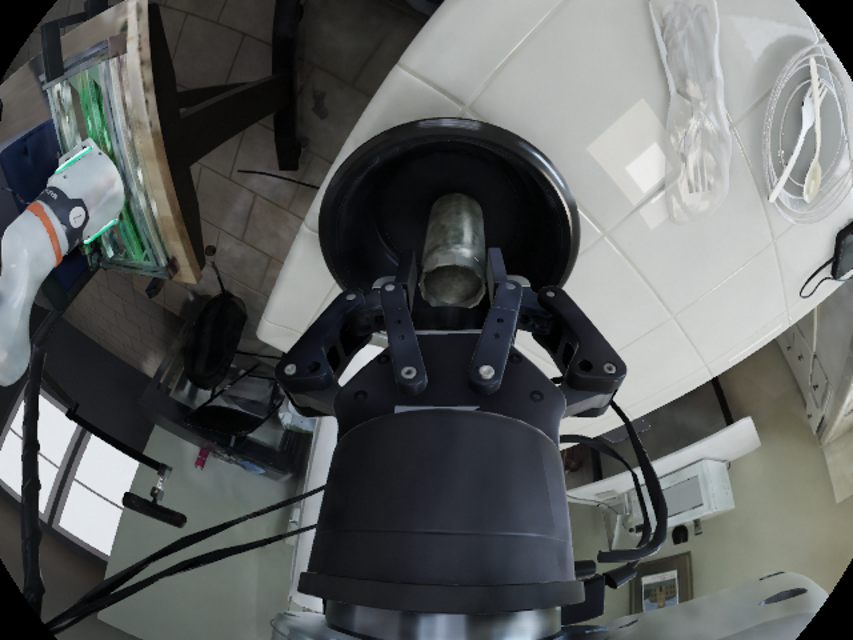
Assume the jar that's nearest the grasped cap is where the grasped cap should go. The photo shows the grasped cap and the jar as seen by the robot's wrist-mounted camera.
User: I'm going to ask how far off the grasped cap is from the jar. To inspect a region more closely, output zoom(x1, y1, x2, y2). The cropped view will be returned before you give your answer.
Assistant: zoom(360, 180, 550, 370)
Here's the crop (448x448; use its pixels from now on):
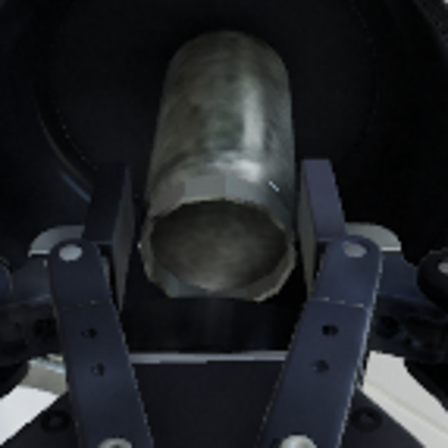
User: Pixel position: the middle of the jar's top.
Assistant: (217, 256)
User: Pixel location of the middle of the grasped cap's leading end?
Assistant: (214, 328)
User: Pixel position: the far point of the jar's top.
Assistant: (214, 310)
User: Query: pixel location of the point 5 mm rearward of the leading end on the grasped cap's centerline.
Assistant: (213, 349)
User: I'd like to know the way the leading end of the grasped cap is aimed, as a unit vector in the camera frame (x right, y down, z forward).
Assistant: [0.07, -0.96, 0.28]
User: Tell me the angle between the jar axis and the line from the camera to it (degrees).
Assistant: 42°
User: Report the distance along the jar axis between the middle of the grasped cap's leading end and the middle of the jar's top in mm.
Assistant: 26 mm
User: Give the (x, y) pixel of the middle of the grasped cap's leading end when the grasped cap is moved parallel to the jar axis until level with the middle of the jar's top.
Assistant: (218, 251)
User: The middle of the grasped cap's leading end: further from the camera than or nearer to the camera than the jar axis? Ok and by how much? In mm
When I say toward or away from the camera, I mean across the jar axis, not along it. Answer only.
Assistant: Nearer, 2 mm
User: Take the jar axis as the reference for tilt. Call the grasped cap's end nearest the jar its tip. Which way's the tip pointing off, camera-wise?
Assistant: Toward the camera.
